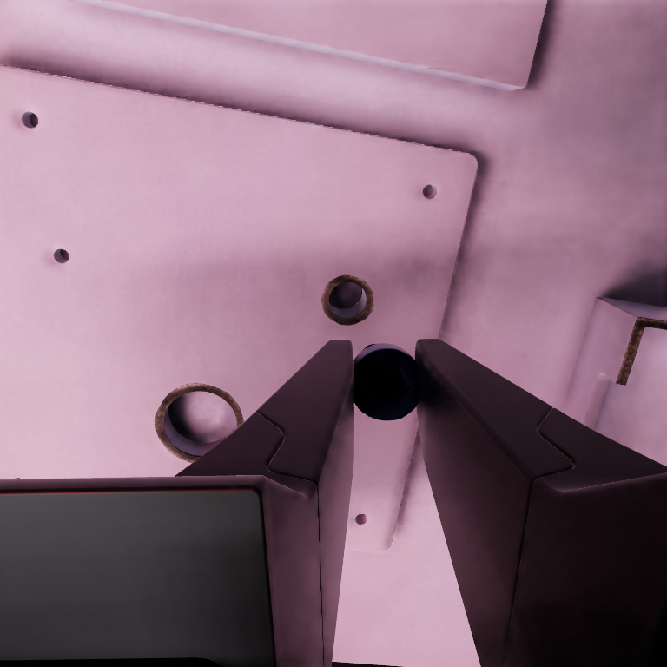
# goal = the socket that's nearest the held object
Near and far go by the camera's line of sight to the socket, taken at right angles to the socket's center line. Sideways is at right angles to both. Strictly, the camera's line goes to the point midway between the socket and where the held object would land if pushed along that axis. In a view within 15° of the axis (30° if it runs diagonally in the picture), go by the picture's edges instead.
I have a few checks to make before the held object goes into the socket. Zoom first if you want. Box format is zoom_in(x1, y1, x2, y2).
zoom_in(230, 280, 460, 510)
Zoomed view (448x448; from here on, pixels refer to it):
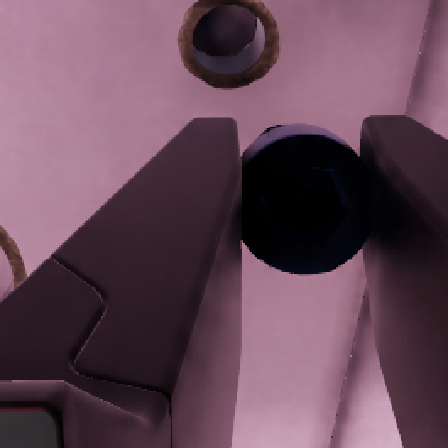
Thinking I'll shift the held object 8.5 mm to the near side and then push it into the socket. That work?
No. Tilt the held object's back end 13° to the far side, pivoting on its leading end. Then make that move, and push it straight in.
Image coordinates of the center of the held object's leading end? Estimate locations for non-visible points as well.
(284, 160)
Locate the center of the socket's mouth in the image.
(229, 40)
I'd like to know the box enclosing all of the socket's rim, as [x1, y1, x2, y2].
[192, 4, 265, 76]
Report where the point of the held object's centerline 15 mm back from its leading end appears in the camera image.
(294, 181)
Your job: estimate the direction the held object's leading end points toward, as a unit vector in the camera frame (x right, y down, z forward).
[0.01, -0.09, 1.00]
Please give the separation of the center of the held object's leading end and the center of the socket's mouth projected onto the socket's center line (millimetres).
23.6 mm
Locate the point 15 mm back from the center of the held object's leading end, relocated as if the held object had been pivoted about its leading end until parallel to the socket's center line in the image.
(307, 212)
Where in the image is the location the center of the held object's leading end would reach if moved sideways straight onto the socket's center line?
(252, 94)
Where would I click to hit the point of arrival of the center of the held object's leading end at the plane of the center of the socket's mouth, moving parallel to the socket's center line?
(257, 98)
